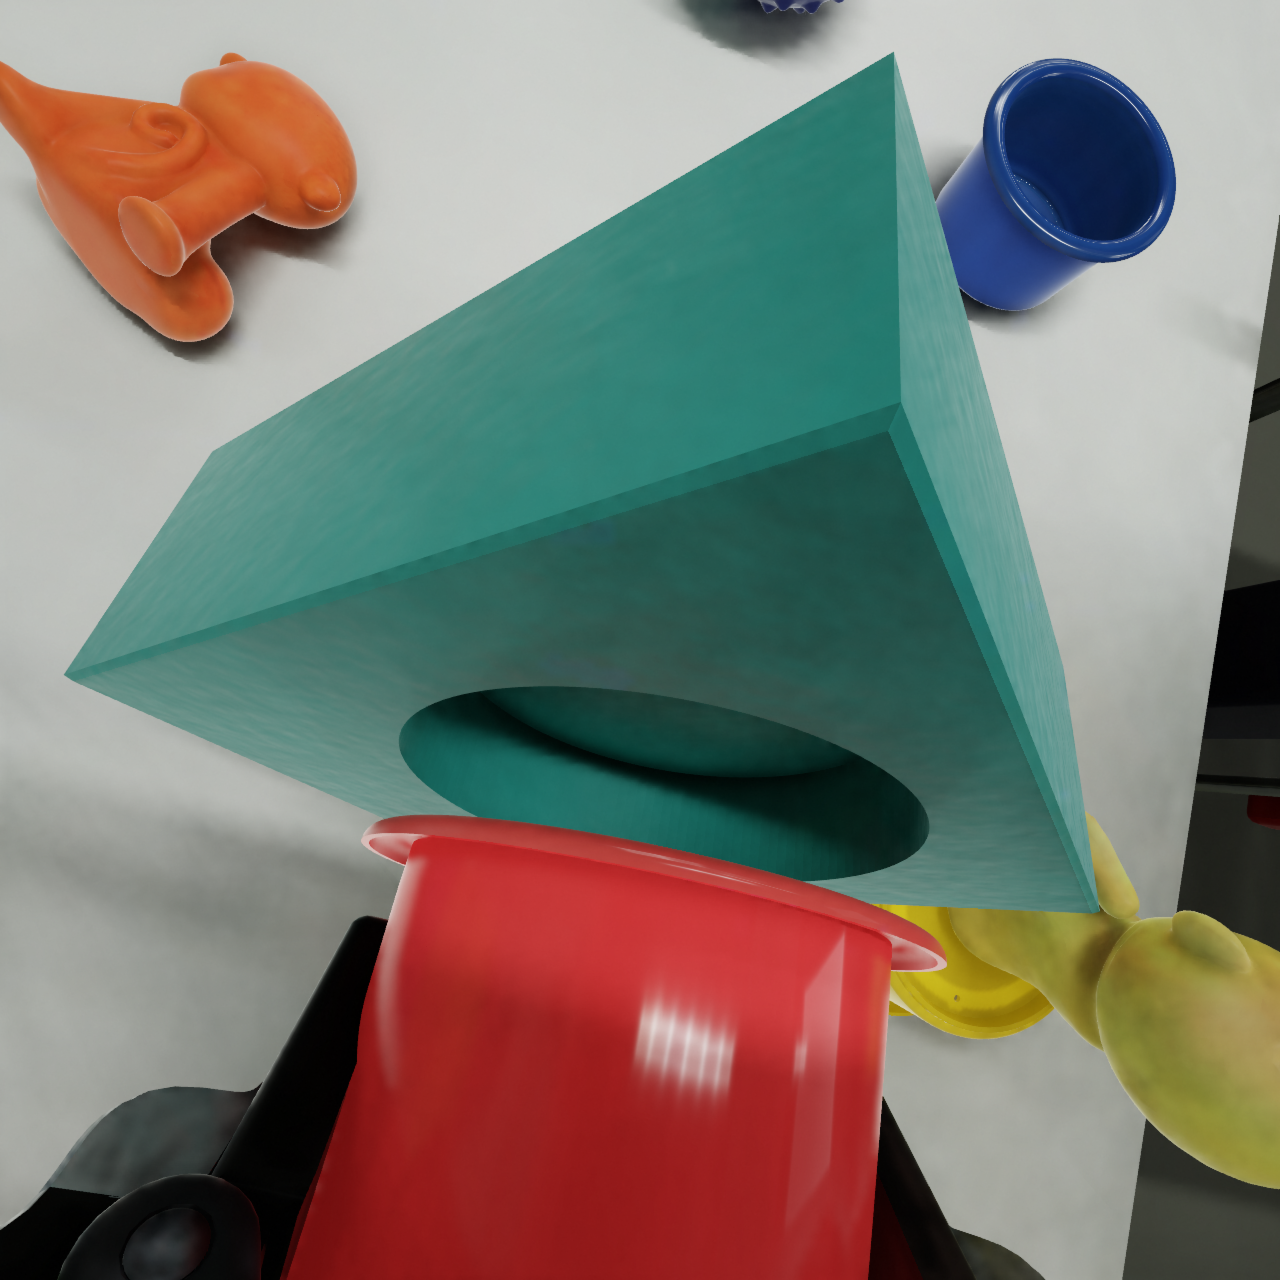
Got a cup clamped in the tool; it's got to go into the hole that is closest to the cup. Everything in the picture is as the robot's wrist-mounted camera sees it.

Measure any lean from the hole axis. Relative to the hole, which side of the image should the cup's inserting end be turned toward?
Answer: Left
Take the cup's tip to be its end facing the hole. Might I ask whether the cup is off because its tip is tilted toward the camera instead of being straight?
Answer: Yes
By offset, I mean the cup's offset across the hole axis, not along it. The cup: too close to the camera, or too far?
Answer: Too close
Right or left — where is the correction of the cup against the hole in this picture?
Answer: Left
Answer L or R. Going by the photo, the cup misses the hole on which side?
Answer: R
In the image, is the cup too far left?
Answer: No
